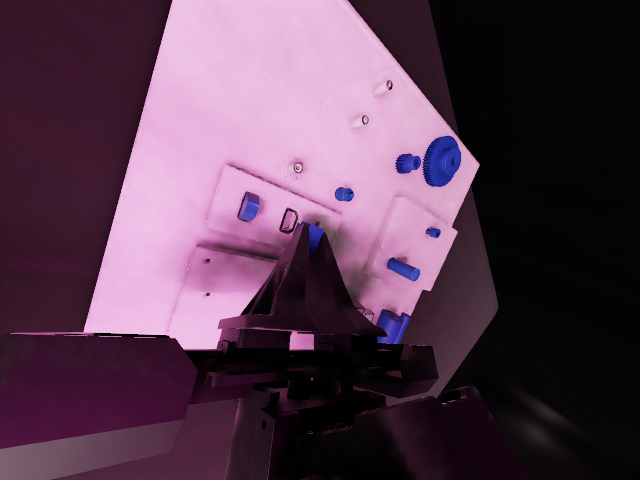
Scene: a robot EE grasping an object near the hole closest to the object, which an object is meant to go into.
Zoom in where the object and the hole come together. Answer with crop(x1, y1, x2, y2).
crop(240, 180, 340, 280)
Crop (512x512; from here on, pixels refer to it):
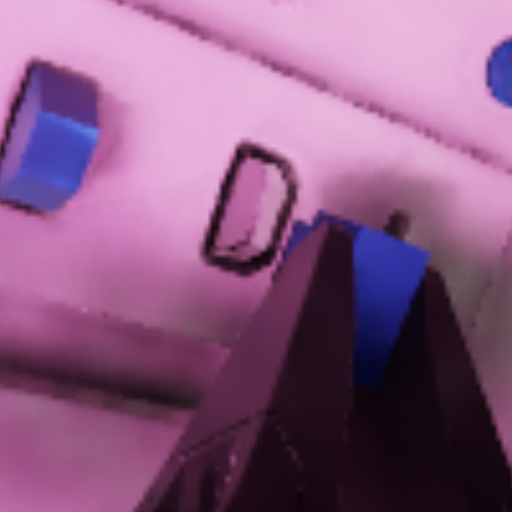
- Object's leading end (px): (297, 273)
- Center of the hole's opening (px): (253, 213)
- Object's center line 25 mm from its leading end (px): (365, 306)
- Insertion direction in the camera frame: [-0.46, -0.27, 0.85]
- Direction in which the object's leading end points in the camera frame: [-0.48, -0.22, 0.85]
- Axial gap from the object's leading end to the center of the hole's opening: 19.4 mm
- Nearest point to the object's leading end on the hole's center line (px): (291, 235)
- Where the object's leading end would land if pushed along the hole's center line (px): (259, 247)

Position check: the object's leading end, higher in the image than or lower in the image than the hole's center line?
Lower

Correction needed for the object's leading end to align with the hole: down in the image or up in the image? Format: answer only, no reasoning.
Up

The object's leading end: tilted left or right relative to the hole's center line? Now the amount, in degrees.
Left, 2°
